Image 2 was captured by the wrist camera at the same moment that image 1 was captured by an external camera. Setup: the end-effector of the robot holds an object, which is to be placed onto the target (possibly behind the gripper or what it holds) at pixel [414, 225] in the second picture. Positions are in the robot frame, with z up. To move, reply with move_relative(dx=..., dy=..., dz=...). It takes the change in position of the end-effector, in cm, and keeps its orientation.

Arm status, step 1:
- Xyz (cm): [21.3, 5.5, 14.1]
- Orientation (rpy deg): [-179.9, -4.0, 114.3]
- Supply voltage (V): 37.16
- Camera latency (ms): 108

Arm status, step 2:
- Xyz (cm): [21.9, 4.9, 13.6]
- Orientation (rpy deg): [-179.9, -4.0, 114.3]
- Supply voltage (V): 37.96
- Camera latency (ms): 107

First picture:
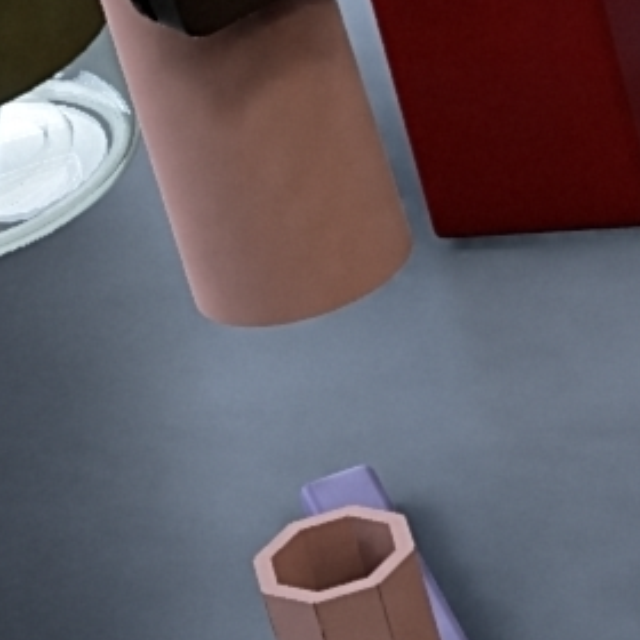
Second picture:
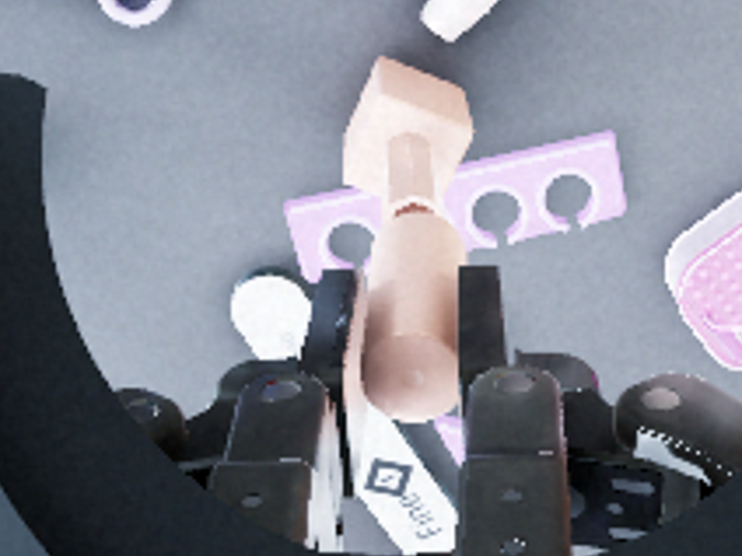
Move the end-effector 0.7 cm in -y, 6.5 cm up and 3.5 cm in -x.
move_relative(dx=-3.5, dy=-0.7, dz=6.5)

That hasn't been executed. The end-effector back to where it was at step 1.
move_relative(dx=-0.6, dy=0.6, dz=0.5)
